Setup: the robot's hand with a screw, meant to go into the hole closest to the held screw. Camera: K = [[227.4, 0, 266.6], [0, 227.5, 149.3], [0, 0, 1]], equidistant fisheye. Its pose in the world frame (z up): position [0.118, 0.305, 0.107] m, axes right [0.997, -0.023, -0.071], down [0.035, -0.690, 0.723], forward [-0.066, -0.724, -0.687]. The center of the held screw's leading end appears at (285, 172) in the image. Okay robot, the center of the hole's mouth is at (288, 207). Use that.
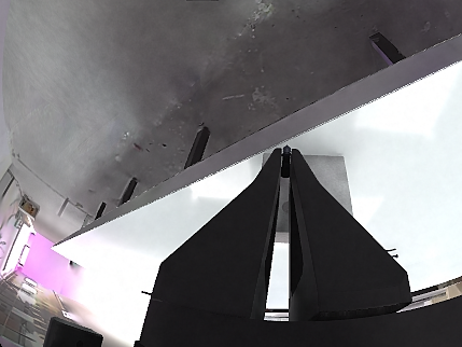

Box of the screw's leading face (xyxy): [277, 166, 292, 178]

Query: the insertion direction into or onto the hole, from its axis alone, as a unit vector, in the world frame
[0.00, -1.00, 0.00]

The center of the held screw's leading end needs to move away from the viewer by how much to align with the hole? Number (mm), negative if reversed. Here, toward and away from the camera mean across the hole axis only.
-2.7
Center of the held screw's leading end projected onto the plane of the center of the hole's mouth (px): (283, 202)
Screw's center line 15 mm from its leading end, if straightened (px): (286, 150)

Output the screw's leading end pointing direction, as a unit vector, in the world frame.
[-0.01, -1.00, -0.02]
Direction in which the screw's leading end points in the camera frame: [0.02, 0.68, 0.74]
